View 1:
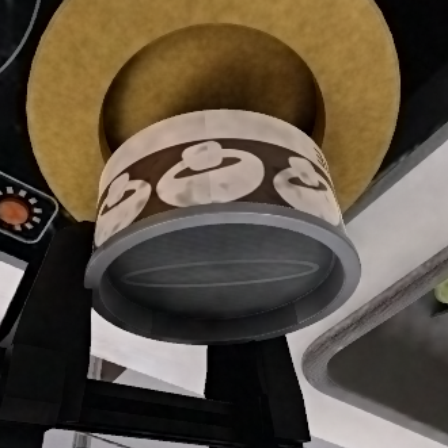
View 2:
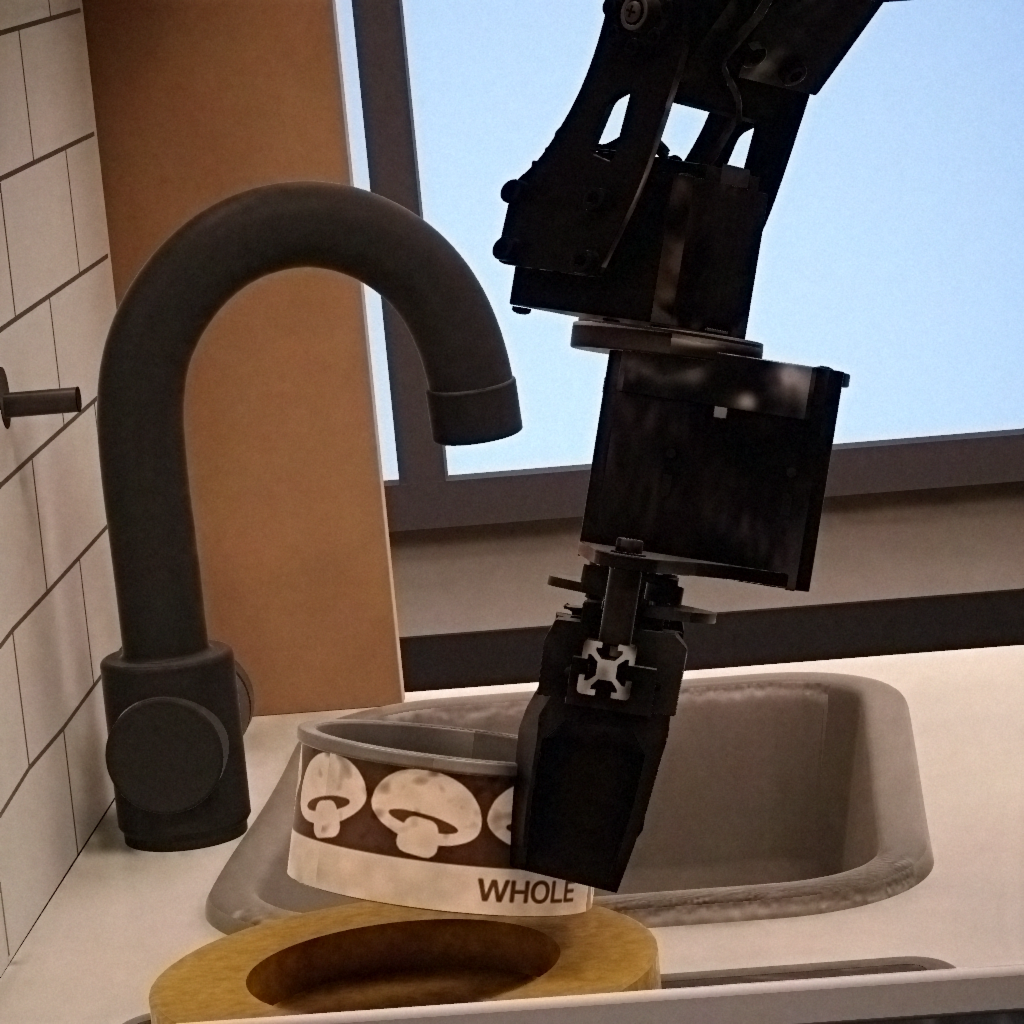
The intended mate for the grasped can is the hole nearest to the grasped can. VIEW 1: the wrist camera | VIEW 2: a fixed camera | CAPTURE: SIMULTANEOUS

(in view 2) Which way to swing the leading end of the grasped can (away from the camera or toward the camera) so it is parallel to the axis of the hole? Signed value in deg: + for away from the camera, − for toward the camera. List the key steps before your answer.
If it were straight, the grasped can would be seen about 74° from end-on
It's seen about 82° from end-on
Its tail end leans 82 - 74 = 8° away from the camera, so its leading end points toward the camera
Final answer: +8
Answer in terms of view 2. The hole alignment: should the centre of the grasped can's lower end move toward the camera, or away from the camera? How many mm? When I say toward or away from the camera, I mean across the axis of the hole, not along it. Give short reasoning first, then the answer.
View 2: leading end at (439, 889), hole at (403, 965)
View 1: leading end at (212, 197), hole at (210, 141)
Let g be the gap along the axis, d the offset away from view 2's camera, and s the offset to the right in view 2
s ≈ 9.0 mm
In view 2 it looks 14.6 mm out along the axis: 0.96 g + 0.29 d = 14.6
In view 1 it looks -1.5 mm across the axis (right is positive): 0.8 d - 0.6 s = -1.5
Solving: g = 13.7 mm, d = 4.9 mm
Final answer: Toward, 4.9 mm
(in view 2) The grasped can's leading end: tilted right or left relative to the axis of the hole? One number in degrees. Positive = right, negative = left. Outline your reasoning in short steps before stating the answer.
Leading end at (439, 889)
30 mm back along its center line: (455, 746)
If it were straight, that would be at (425, 749)
The difference has a component of 30.6 px right
At about 4.86 px/mm, that's 30.6 / 4.86 = 6.3 mm
Its tail end leans asin(6.3 / 30) = 12° that way, so its leading end points left
Final answer: -12
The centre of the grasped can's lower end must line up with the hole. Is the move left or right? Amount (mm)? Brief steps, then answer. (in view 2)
Leading end at (439, 889), hole at (403, 965)
Gap along the axis ≈ 13.8 mm
Pushed straight in, it lands at (446, 954)
Its miss has a component of 43.7 px right
Scale that way ≈ 4.84 px/mm
Offset = 43.7 / 4.84 = 9.0 mm
Final answer: Left, 9.0 mm
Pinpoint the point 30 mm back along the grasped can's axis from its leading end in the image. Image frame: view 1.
(220, 292)
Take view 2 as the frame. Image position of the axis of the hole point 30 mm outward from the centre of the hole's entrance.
(388, 824)
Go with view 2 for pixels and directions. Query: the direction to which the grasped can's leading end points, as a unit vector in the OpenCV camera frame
[-0.11, 0.99, 0.04]
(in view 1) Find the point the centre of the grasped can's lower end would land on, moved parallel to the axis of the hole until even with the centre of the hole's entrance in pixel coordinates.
(209, 171)
